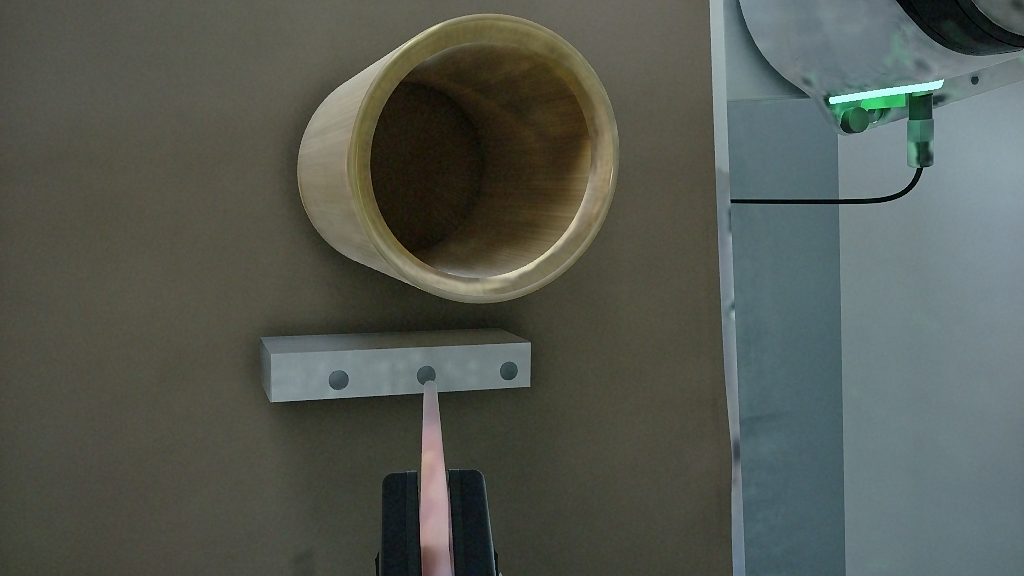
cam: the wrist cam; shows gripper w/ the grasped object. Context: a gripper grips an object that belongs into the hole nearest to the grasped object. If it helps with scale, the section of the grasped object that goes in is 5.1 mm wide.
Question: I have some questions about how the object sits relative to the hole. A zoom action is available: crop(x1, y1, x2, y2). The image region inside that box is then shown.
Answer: crop(390, 350, 490, 450)
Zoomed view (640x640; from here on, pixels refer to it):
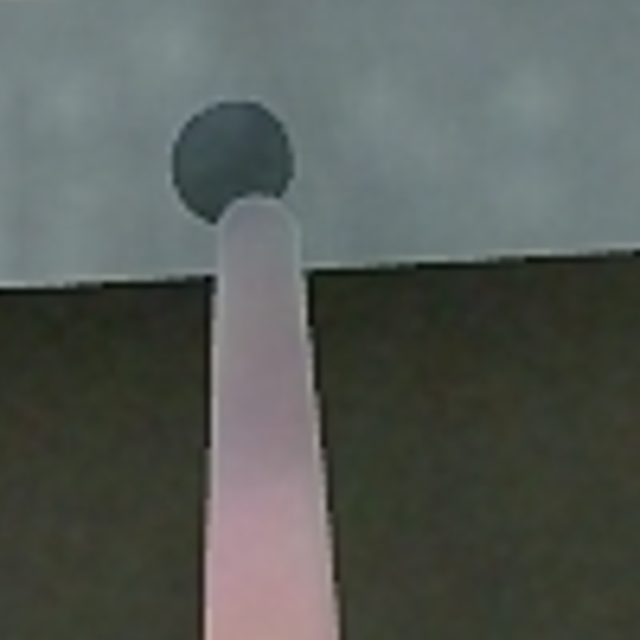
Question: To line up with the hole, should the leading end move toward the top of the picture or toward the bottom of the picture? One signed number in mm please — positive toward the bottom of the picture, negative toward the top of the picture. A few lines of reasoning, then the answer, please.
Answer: Leading end at (257, 229), hole at (232, 162)
Gap along the axis ≈ 2.9 mm
Pushed straight in, it lands at (245, 220)
Its miss has a component of 58.2 px toward the bottom of the picture
Scale that way ≈ 16.54 px/mm
Offset = 58.2 / 16.54 = 3.5 mm
Answer: -3.5
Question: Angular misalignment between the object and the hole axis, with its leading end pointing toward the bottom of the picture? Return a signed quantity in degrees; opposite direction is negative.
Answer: +1
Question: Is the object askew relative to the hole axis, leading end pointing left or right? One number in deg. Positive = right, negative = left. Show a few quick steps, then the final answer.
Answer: Leading end at (257, 229)
50 mm back along its center line: (264, 405)
If it were straight, that would be at (498, 413)
The difference has a component of 227.1 px left
At about 18.84 px/mm, that's 227.1 / 18.84 = 12.1 mm
Its tail end leans asin(12.1 / 50) = 14° that way, so its leading end points right
Answer: +14
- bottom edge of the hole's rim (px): (232, 225)
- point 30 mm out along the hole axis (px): (365, 261)
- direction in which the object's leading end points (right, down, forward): [-0.09, -0.08, 0.99]
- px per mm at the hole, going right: 16.4
